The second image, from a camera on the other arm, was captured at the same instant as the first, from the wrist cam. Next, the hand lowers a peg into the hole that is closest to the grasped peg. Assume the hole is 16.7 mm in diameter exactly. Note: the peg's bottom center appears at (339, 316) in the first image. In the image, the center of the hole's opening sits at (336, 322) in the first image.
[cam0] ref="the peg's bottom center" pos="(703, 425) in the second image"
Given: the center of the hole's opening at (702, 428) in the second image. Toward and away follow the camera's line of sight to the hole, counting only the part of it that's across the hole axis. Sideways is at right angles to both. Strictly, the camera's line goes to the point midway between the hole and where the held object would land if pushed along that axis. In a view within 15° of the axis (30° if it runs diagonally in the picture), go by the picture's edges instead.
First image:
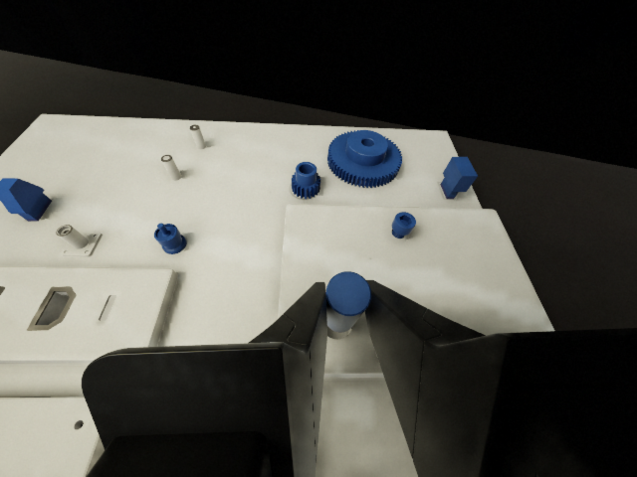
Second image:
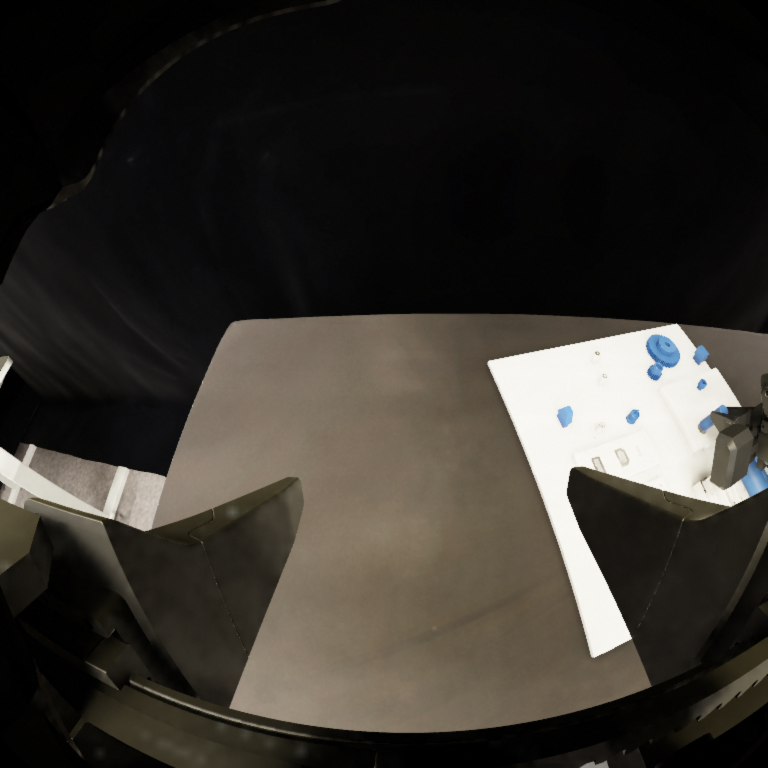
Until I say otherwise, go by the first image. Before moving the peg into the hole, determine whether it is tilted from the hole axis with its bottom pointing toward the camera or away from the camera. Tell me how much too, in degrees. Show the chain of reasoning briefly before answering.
Bottom at (339, 316)
30 mm back along its center line: (344, 304)
If it were straight, that would be at (348, 295)
The difference has a component of 9.6 px toward the camera
At about 2.23 px/mm, that's 9.6 / 2.23 = 4.3 mm
Its top leans asin(4.3 / 30) = 8° that way, so its bottom points away from the camera
Answer: Away, 8°
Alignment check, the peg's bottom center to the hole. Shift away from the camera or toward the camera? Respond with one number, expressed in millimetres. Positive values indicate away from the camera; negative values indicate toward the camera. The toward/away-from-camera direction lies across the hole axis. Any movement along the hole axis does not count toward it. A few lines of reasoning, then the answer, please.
The first image: bottom at (339, 316), hole at (336, 322)
The second image: bottom at (703, 425), hole at (702, 428)
Let g be the gap along the axis, d the offset away from the first image's camera, and s the offset to the right in the first image
s ≈ 0.5 mm
In the first image it looks 3.4 mm out along the axis: 0.29 g + 0.96 d - 0.01 s = 3.4
In the second image it looks 3.9 mm out along the axis: 0.77 g + 0.38 d + 0.52 s = 3.9
Solving: g = 3.5 mm, d = 2.5 mm
Answer: -2.5
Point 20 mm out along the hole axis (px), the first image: (341, 310)
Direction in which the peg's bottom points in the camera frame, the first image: [0.01, 0.44, 0.90]
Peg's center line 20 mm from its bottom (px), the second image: (711, 419)
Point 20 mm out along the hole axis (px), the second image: (710, 420)
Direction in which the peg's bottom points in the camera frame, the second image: [0.14, 0.48, 0.87]
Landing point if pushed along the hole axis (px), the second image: (702, 427)
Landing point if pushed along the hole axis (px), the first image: (339, 318)
